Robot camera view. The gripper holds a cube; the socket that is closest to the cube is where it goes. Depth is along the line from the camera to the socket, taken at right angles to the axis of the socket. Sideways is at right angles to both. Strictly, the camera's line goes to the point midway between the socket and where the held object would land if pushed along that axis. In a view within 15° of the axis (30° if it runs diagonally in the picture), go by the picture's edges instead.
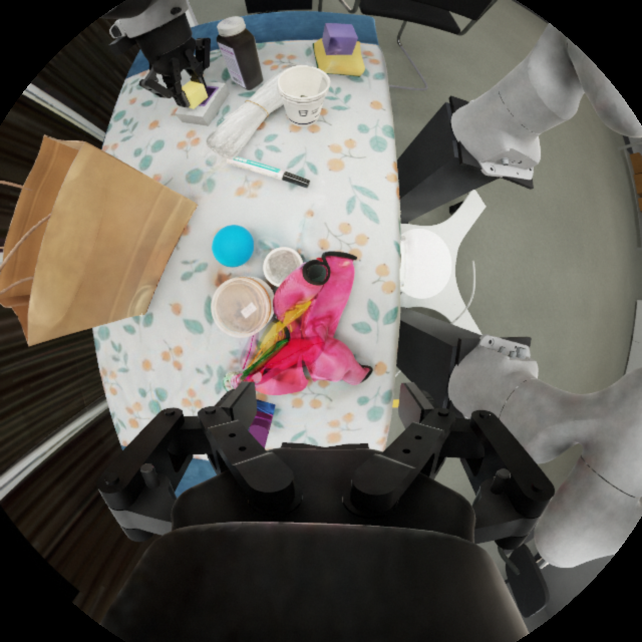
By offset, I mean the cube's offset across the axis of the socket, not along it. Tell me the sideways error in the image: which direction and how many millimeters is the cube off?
Left, 16 mm
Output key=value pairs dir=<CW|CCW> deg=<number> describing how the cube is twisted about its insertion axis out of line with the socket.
dir=CW deg=10
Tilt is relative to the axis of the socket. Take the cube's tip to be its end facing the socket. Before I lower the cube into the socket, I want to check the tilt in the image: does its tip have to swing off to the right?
Yes
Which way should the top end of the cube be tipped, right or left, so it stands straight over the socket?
It should be tipped left.
